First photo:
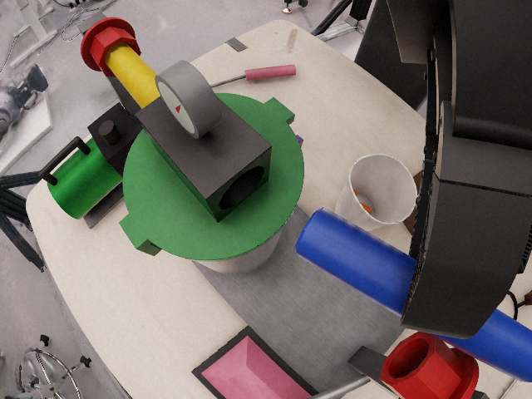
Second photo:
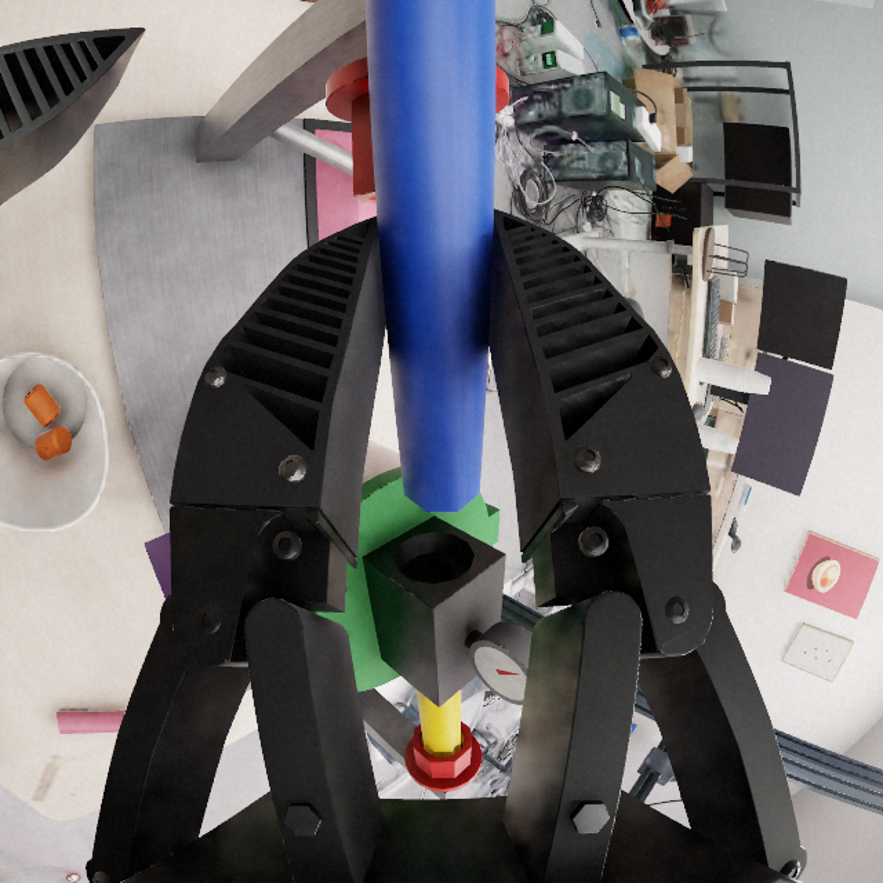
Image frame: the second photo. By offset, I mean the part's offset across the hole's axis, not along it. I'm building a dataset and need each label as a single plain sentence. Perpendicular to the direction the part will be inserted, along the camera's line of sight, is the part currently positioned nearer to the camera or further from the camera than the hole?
It is positioned nearer to the camera.
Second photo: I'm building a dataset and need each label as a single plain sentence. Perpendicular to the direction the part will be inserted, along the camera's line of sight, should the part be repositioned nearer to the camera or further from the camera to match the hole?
It should be repositioned further from the camera.
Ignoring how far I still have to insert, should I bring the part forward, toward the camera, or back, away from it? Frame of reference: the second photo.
I should bring it back.
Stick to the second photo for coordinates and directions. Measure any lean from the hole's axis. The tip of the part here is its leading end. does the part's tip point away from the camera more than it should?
yes
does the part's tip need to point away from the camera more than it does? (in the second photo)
no
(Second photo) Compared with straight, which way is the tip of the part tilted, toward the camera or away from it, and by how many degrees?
Away from the camera, 16°
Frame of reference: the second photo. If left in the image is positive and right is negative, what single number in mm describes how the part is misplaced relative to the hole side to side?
-3.4 mm
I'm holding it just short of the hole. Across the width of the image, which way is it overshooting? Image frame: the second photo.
To the right.
